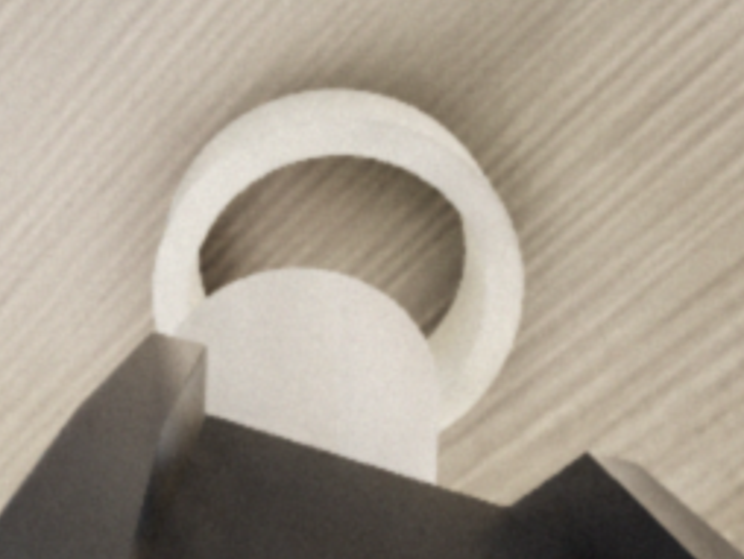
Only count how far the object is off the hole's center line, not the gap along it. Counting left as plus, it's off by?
4.8 mm
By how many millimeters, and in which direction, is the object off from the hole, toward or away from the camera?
3.0 mm toward the camera
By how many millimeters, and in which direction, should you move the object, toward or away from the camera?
3.0 mm away from the camera
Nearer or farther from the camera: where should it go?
farther
